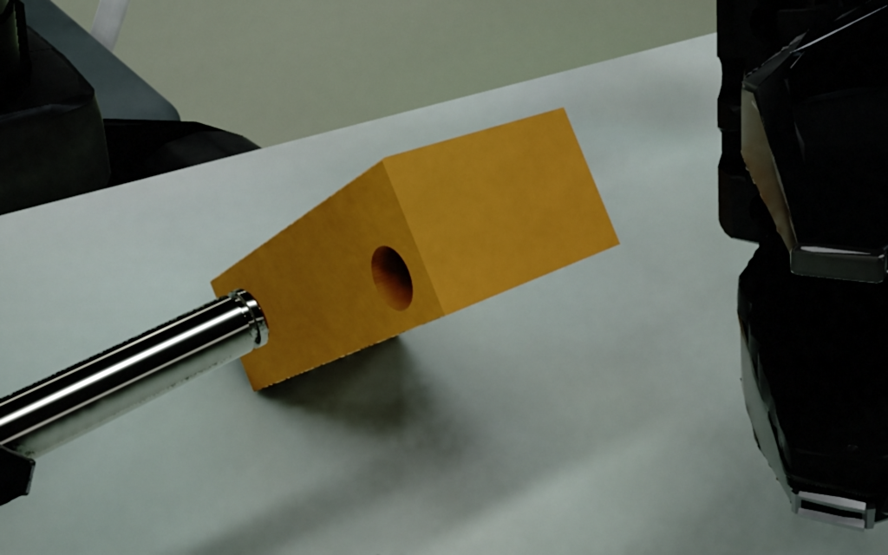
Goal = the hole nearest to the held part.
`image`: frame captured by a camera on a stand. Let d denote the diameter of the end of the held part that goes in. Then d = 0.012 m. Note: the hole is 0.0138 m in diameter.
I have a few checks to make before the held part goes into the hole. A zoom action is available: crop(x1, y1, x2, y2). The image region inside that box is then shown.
crop(0, 70, 480, 550)
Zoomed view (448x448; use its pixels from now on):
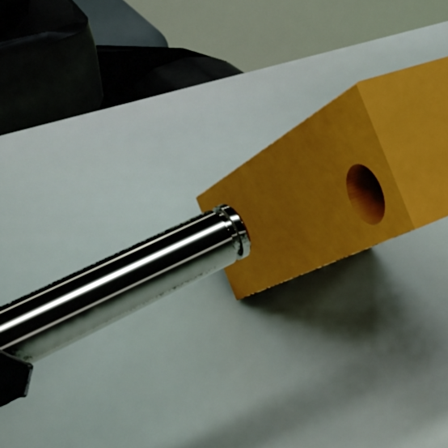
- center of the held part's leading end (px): (236, 229)
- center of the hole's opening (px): (365, 194)
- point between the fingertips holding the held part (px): (9, 362)
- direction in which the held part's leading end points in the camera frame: [0.75, -0.39, 0.53]
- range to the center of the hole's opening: 20.4 cm
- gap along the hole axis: 27.0 mm
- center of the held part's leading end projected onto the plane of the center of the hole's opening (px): (341, 191)

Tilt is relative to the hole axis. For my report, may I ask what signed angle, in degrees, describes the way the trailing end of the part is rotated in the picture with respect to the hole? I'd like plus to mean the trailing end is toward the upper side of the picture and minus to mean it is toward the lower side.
-5.7°

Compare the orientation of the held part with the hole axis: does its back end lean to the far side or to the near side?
far side

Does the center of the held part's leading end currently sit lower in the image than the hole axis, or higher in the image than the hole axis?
higher

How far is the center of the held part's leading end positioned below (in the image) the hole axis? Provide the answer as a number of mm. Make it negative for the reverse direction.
-2.5

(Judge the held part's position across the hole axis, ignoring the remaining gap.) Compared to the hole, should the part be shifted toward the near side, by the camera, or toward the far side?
Toward the near side, 9.1 mm.

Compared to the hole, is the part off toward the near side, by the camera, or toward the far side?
Toward the far side, 9.1 mm.
